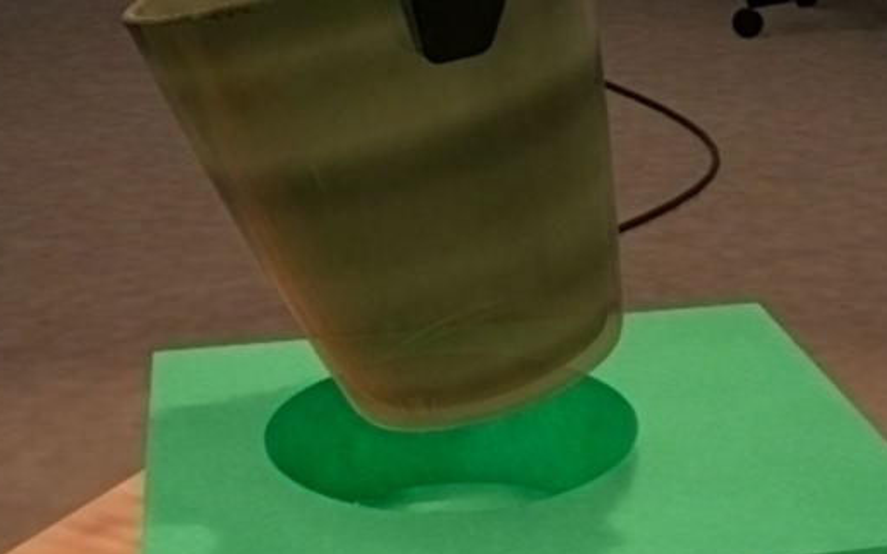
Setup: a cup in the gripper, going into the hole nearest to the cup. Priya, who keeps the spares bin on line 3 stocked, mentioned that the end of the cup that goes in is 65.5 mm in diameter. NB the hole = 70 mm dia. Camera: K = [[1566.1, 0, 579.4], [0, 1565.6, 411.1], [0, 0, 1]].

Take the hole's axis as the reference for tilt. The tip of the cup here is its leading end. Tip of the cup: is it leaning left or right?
Right.

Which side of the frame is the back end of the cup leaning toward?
Left

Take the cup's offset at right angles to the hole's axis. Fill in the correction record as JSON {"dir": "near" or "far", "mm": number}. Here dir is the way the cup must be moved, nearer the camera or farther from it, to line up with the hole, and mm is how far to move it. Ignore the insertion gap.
{"dir": "near", "mm": 8.2}

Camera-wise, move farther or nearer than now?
Nearer

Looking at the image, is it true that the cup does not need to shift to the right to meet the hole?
Yes

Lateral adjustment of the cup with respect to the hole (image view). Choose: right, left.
Left
